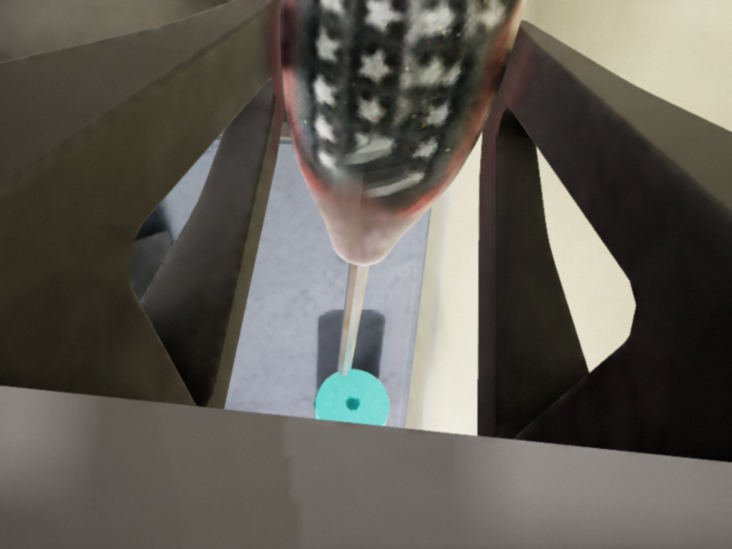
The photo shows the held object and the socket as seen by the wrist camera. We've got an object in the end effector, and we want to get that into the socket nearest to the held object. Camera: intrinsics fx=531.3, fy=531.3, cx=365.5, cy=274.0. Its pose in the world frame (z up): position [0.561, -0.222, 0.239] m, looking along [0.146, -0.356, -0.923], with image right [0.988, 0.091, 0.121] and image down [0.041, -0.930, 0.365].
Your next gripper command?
Tilt the object's tail end 4° farther from the camera, pivoting on its leading end. Shift the object 5 mm right and 2 mm closer to the camera. Then push it straight in.
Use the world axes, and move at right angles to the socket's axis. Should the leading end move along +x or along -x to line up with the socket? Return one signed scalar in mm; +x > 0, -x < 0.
5
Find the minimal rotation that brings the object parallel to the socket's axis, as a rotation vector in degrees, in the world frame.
[-4, 0, 0]
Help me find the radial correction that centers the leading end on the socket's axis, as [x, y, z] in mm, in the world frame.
[5.1, -1.1, 2.2]
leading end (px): [343, 370]
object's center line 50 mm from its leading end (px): [352, 310]
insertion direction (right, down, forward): [-0.08, 0.57, 0.82]
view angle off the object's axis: 21°
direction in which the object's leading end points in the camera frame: [-0.09, 0.51, 0.85]
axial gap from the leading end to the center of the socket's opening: 27 mm
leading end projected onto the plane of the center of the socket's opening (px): [340, 397]
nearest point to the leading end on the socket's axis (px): [357, 376]
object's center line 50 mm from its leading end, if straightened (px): [352, 301]
